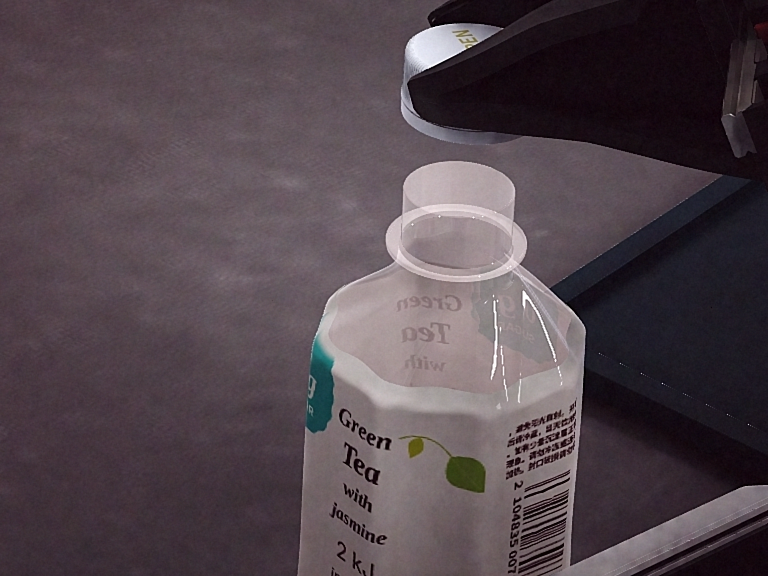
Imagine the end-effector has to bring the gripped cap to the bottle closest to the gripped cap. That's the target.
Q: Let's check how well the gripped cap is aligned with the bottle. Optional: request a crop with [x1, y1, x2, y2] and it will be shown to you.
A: [360, 30, 610, 280]
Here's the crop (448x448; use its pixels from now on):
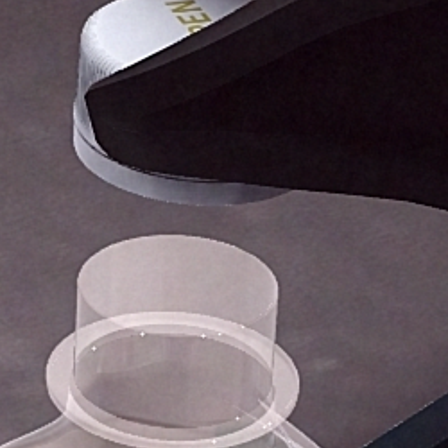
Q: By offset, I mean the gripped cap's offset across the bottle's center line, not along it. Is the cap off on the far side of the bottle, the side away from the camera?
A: Yes
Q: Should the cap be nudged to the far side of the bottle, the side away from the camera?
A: No
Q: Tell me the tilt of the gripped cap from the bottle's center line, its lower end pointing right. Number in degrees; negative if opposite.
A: -1
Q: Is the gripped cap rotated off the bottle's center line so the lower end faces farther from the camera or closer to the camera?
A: closer
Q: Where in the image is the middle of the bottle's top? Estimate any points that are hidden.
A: [178, 283]
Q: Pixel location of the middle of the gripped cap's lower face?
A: [196, 149]
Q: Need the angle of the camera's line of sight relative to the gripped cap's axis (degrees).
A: 64 degrees
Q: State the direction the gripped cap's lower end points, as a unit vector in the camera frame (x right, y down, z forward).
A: [-0.06, 0.87, 0.50]
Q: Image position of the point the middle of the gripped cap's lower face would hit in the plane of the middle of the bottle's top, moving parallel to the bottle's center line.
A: [190, 255]
